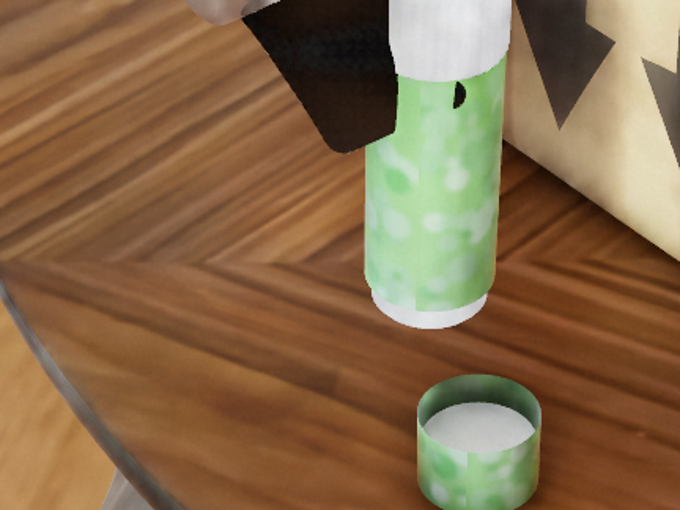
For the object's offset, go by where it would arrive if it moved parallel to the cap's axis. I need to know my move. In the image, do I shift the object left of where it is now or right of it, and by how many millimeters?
Right of it, 7.5 mm
